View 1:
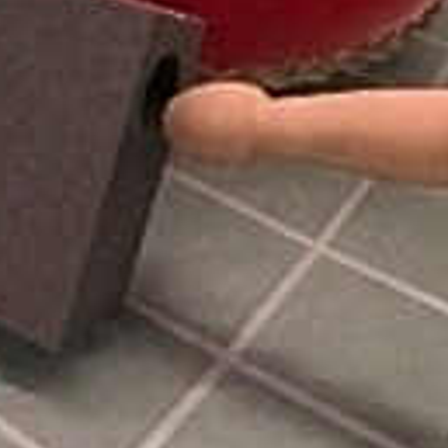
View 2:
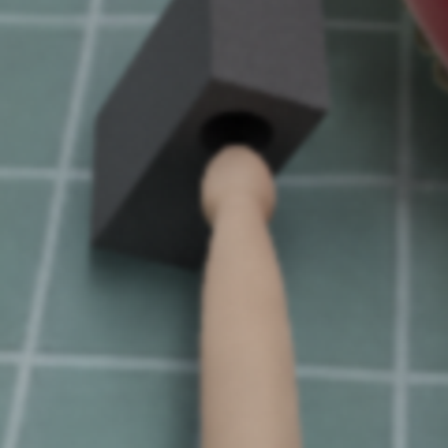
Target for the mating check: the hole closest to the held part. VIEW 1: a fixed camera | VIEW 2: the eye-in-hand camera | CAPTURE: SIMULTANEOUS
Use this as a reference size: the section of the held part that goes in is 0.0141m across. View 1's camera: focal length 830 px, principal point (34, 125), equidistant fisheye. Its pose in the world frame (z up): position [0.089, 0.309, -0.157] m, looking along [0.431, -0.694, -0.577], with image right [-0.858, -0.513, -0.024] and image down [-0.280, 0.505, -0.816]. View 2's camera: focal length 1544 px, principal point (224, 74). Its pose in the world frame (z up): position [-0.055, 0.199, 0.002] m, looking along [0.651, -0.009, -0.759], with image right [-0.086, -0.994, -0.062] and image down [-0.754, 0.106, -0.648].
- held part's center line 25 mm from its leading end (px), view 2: (240, 239)
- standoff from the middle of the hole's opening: 2.2 mm
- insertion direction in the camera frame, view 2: [-0.02, -0.76, 0.65]

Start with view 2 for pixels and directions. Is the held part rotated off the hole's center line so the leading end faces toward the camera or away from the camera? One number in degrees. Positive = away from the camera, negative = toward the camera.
16

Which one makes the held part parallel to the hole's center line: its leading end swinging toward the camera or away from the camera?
toward
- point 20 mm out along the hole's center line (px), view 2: (238, 218)
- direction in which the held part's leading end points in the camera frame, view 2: [-0.03, -0.55, 0.83]
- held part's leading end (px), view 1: (169, 120)
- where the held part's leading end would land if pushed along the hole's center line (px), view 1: (158, 116)
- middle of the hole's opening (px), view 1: (160, 92)
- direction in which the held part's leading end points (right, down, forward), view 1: [-0.80, -0.06, 0.60]

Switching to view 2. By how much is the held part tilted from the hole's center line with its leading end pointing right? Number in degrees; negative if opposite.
-1
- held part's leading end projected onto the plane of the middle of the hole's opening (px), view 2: (235, 150)
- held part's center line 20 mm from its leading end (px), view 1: (275, 128)
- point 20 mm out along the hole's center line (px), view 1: (266, 128)
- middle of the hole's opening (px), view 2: (236, 134)

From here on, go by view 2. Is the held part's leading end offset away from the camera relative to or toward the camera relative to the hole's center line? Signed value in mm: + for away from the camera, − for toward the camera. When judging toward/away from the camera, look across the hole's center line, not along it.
4.9

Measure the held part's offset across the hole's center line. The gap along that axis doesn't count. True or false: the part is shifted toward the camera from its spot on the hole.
False
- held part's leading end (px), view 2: (236, 158)

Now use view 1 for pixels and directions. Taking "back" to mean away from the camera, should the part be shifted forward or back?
forward
